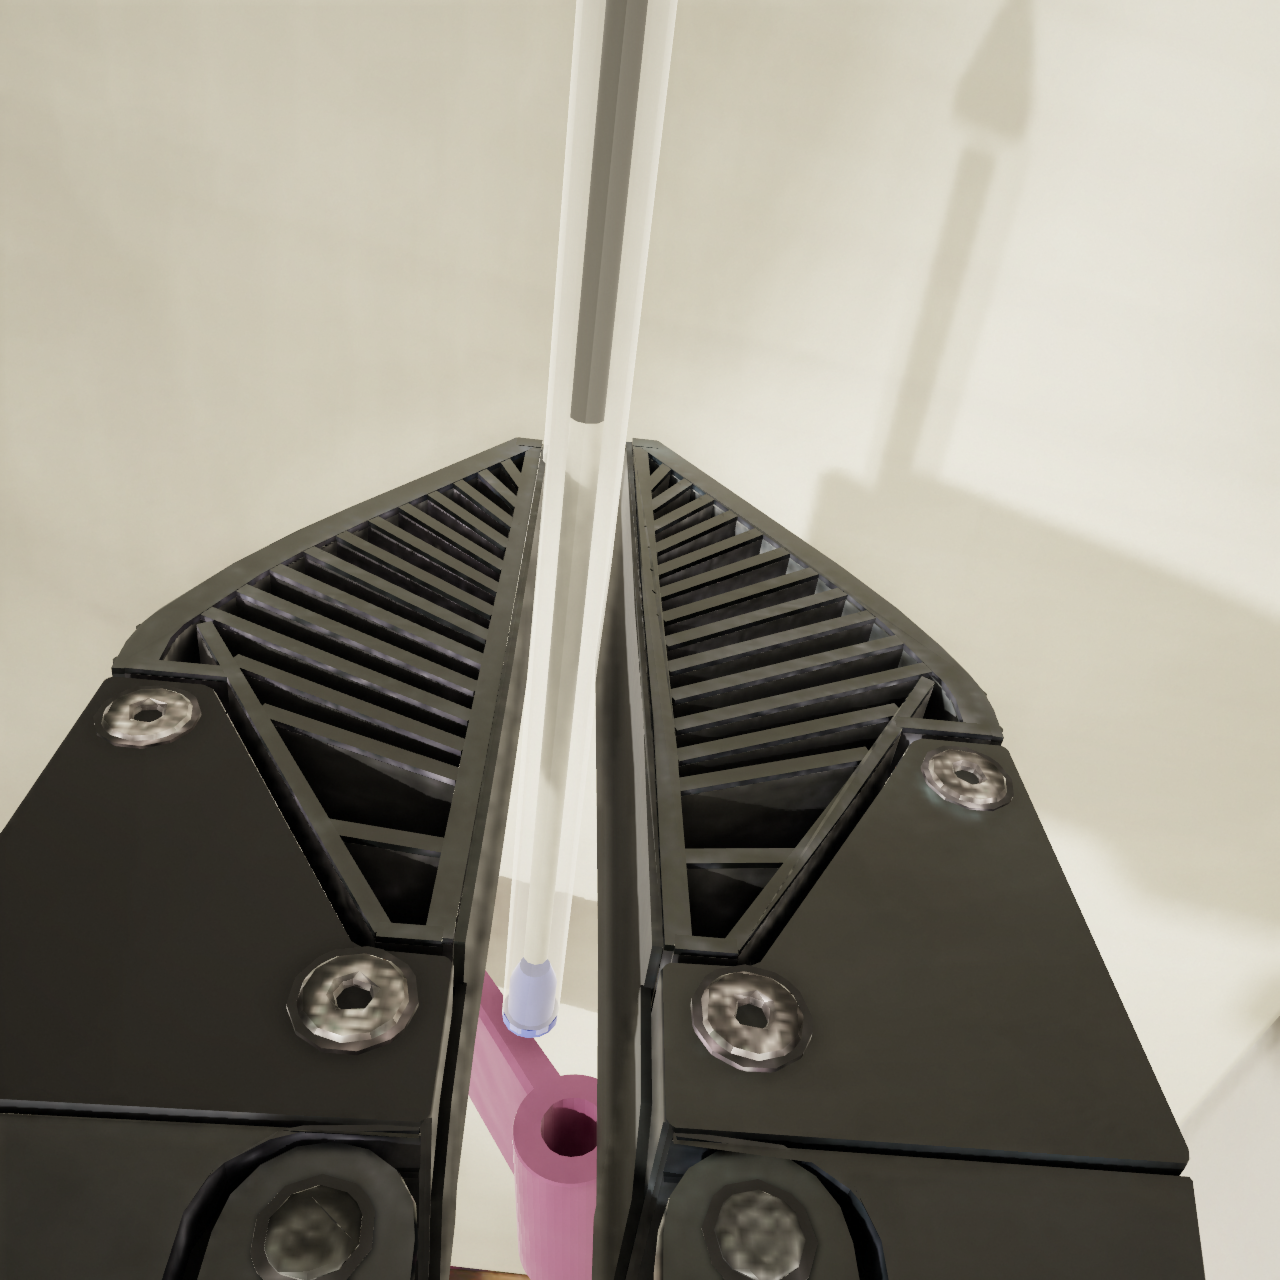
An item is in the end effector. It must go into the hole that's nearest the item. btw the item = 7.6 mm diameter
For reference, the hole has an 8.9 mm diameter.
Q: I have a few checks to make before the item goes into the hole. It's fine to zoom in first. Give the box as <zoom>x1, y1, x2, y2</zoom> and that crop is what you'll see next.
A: <zoom>320, 780, 710, 1170</zoom>
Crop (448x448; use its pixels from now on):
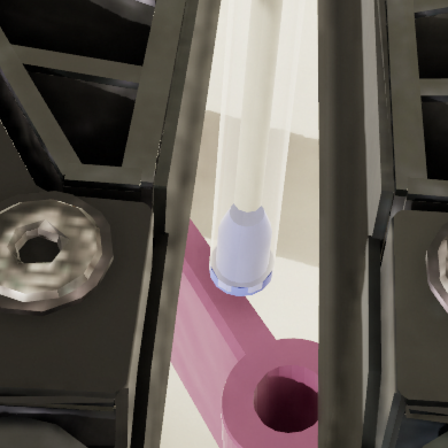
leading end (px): (241, 274)
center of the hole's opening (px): (290, 398)
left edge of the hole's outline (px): (252, 400)
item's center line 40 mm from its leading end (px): (265, 21)
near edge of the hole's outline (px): (291, 433)
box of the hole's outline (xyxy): [253, 365, 327, 432]
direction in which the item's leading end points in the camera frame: [-0.12, 0.83, 0.55]
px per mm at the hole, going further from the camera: 7.7
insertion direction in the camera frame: [-0.03, 0.84, 0.55]
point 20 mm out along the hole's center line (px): (290, 291)
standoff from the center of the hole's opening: 13.7 mm
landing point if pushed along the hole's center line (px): (243, 345)

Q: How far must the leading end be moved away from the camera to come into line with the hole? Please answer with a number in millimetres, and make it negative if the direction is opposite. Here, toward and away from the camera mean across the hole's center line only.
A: -7.5

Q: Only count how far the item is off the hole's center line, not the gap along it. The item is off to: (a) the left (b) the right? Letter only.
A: a

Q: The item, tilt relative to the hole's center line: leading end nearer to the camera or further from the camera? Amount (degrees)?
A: 0°

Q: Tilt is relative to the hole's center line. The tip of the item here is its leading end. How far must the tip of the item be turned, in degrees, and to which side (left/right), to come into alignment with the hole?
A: 5 degrees, right

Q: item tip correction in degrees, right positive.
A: 5
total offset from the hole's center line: 9.3 mm
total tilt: 5°
